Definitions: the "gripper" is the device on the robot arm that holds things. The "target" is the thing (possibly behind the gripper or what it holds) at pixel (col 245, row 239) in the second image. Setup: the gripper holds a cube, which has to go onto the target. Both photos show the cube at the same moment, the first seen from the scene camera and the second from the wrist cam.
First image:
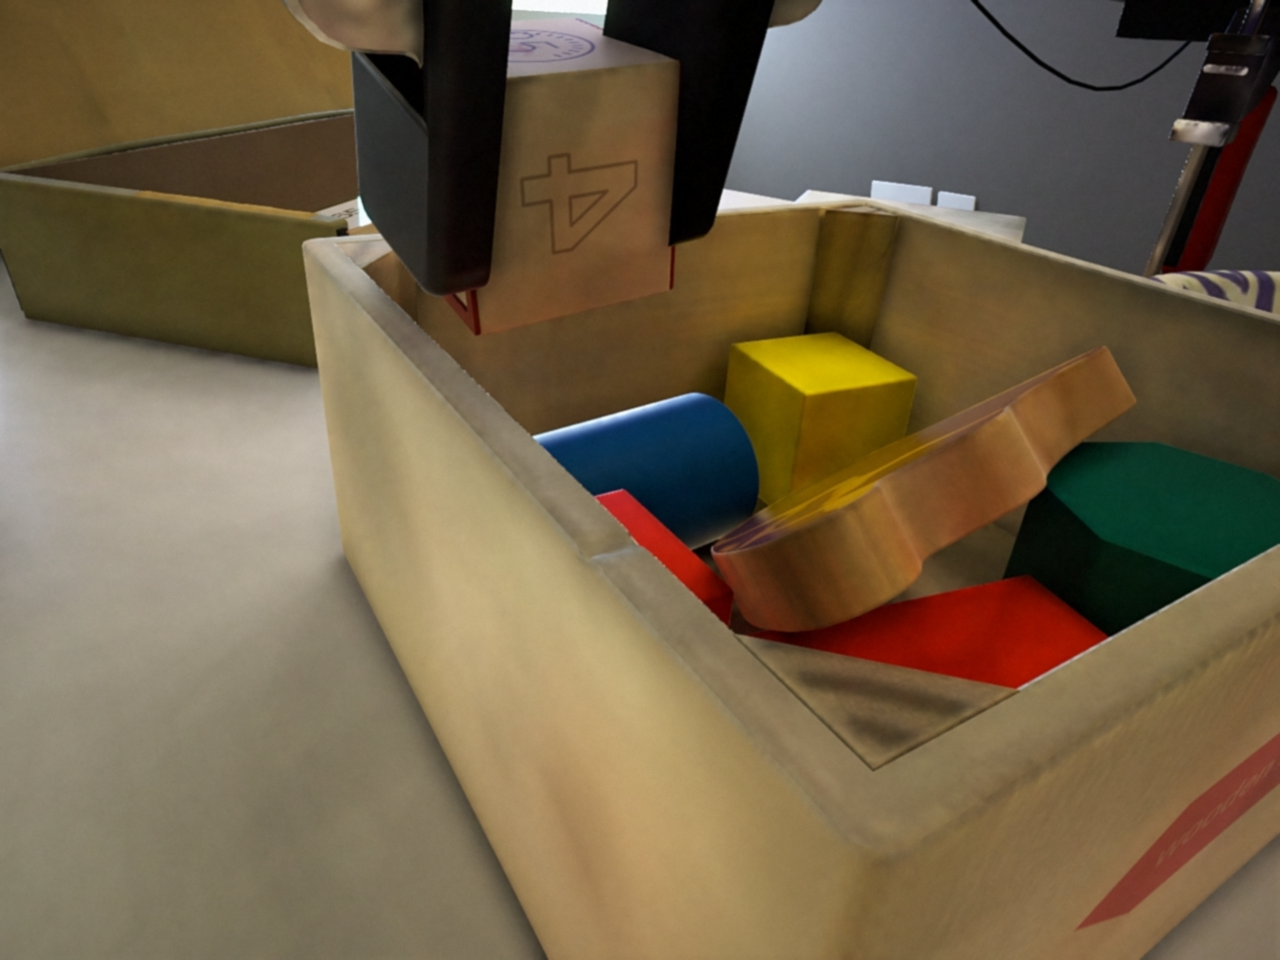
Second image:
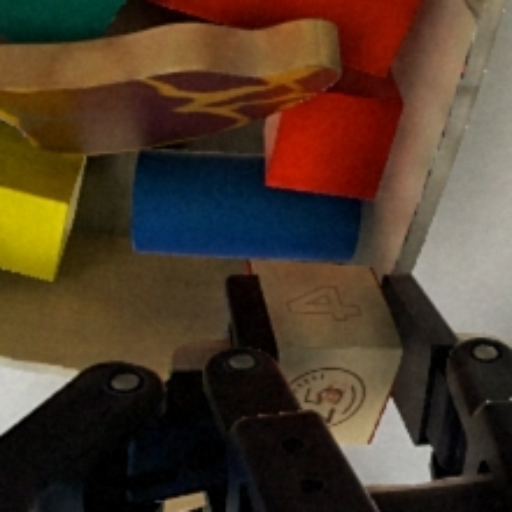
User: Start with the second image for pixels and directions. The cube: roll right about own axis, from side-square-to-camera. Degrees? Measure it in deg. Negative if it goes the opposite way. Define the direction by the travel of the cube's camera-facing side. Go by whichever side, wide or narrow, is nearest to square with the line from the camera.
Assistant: 23.6
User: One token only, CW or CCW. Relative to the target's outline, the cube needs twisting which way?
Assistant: CCW
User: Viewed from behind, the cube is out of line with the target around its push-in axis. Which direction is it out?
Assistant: Clockwise
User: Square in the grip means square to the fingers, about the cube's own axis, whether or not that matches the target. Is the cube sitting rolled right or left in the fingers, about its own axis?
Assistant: Right
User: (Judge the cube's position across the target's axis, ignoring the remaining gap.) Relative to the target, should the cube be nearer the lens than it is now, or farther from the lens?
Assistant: Farther
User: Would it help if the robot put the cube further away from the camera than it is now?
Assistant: Yes
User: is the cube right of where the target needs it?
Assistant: yes
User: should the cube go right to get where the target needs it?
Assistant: no
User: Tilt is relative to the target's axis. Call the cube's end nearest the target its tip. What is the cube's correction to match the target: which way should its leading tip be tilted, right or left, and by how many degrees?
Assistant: Right, 7.2 degrees
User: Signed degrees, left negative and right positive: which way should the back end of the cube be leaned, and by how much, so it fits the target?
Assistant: -7.2°
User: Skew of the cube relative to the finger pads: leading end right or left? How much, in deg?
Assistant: Left, 1.5 degrees
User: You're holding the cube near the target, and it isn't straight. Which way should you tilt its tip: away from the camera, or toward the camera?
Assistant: toward
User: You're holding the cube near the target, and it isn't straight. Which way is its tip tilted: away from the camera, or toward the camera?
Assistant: away
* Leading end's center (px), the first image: [535, 272]
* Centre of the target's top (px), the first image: [586, 433]
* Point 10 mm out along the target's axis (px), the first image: [588, 380]
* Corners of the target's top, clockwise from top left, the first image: [405, 464], [697, 387], [736, 408], [437, 495]
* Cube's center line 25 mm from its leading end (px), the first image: [527, 85]
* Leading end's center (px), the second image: [297, 311]
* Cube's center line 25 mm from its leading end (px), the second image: [316, 384]
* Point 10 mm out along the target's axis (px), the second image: [244, 263]
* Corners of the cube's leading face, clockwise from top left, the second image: [246, 257], [372, 265], [342, 359], [224, 354]
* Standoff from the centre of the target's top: 30.6 mm
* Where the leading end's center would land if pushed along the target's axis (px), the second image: [292, 230]
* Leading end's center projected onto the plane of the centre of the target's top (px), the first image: [535, 459]
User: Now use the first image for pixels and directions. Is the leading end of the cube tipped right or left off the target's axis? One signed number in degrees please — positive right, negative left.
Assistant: 2.0
